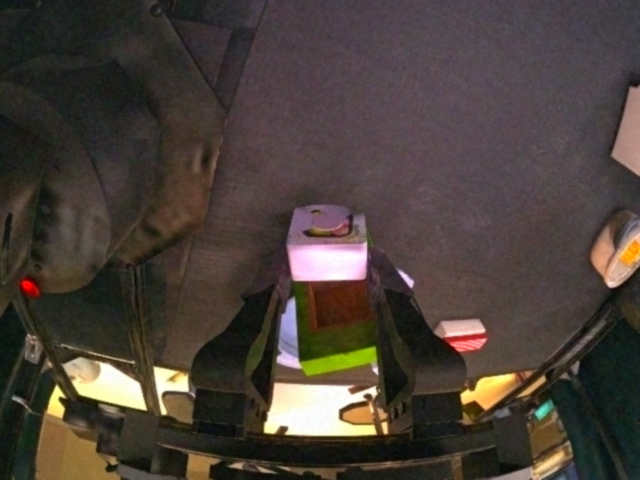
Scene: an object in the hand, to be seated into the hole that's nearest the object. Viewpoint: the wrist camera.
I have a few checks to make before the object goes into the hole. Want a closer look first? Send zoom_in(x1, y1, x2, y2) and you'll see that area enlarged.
zoom_in(230, 200, 400, 370)
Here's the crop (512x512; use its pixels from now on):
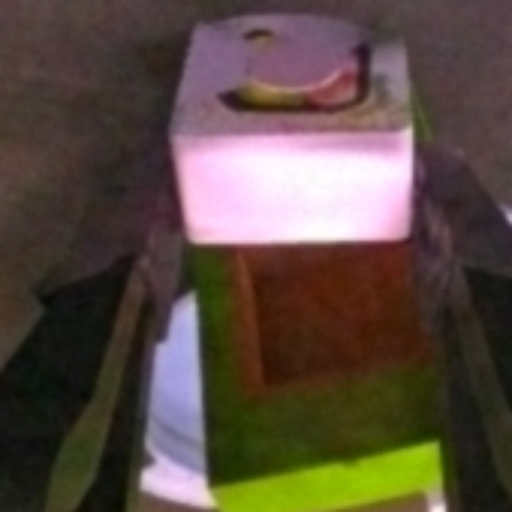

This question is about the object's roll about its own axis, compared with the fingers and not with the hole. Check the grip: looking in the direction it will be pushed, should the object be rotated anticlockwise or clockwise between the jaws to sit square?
It should be rotated anticlockwise between the jaws.

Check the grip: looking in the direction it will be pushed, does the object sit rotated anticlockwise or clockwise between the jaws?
It sits rotated clockwise between the jaws.

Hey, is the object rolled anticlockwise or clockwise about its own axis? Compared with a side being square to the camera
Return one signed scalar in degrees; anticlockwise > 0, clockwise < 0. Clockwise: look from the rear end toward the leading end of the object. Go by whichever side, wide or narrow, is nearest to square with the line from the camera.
-5

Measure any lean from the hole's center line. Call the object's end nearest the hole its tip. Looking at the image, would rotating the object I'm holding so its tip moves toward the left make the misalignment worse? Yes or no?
Yes

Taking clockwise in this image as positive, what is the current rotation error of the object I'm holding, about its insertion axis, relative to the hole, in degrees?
+8°

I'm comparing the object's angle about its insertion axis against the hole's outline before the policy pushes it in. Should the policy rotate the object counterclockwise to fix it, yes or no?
Yes.

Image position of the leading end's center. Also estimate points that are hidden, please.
(301, 170)

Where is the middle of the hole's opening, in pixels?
(337, 288)

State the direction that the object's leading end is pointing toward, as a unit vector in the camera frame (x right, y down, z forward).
[0.07, 0.82, 0.57]

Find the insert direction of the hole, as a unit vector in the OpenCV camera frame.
[0.22, 0.76, 0.62]

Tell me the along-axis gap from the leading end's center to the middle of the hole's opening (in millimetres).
33 mm
